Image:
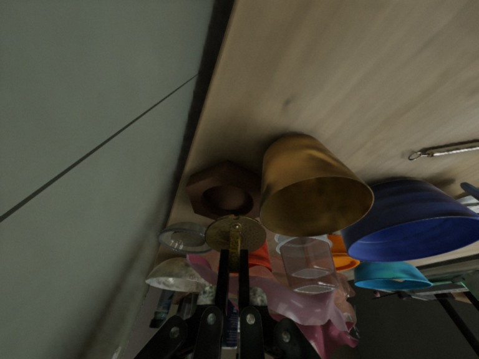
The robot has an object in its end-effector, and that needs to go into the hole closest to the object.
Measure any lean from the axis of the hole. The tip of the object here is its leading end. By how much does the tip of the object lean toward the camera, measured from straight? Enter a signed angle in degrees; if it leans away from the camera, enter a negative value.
-12°

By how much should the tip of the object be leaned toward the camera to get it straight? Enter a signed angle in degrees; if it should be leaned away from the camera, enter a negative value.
12°

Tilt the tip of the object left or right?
Right

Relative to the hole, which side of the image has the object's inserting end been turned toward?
Left

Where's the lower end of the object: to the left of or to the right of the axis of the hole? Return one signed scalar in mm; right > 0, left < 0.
11.9

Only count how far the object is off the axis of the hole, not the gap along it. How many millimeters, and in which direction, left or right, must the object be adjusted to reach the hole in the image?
11.9 mm, left

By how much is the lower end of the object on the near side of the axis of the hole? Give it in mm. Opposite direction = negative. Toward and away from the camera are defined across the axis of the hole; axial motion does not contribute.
-2.8

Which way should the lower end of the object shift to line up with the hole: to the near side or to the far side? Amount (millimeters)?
2.8 mm to the near side

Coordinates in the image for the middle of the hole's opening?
(227, 203)

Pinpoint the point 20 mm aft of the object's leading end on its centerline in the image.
(236, 254)

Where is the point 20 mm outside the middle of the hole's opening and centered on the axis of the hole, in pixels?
(225, 219)

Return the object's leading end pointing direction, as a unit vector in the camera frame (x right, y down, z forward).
[-0.04, -0.54, 0.84]

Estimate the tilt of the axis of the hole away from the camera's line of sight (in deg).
54

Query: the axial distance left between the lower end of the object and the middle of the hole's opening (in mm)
34.3

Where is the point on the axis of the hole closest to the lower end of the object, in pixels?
(223, 232)
